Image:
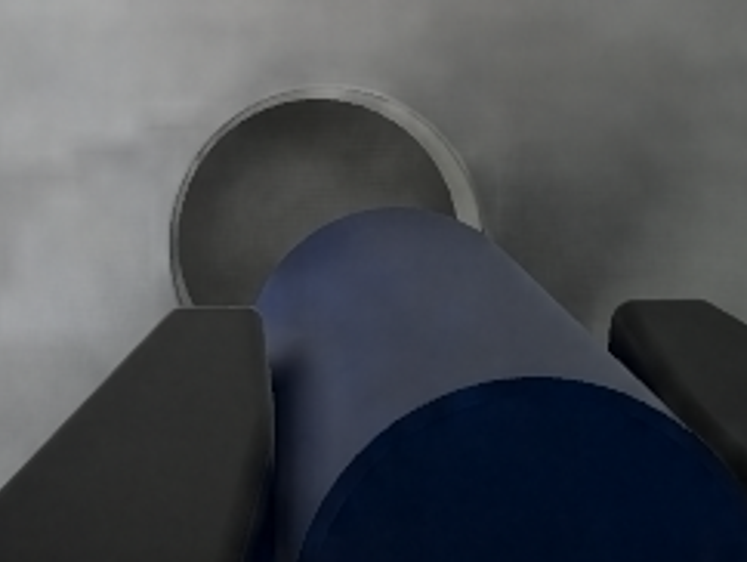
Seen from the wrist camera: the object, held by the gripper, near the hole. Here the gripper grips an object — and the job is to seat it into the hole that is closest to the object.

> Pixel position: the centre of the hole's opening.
[326, 244]

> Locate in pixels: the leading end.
[396, 359]

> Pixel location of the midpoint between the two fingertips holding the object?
[402, 417]

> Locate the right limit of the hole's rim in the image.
[483, 244]

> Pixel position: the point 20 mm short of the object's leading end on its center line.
[438, 440]

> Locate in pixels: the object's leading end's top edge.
[396, 205]

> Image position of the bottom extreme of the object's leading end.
[397, 513]

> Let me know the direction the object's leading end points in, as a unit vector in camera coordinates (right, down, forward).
[-0.01, 0.05, 1.00]

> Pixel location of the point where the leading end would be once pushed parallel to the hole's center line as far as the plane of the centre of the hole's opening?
[393, 356]

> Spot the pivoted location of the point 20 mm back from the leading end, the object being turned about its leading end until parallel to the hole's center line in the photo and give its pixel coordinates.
[426, 390]

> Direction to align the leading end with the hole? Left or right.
Left

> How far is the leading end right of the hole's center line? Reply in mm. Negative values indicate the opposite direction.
+4

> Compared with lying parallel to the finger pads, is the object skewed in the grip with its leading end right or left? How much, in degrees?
0 degrees

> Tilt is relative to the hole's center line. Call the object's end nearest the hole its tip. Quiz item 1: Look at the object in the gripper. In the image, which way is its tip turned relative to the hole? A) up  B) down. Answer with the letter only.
A

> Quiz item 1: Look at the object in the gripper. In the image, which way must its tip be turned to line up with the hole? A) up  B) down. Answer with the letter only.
B

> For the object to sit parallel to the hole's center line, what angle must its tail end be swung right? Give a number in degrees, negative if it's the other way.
-1

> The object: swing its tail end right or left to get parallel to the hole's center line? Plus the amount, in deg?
Left, 1 degree

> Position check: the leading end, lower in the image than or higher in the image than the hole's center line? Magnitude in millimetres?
Lower, 6 mm

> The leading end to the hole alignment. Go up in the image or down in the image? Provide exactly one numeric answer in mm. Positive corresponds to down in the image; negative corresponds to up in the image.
-6
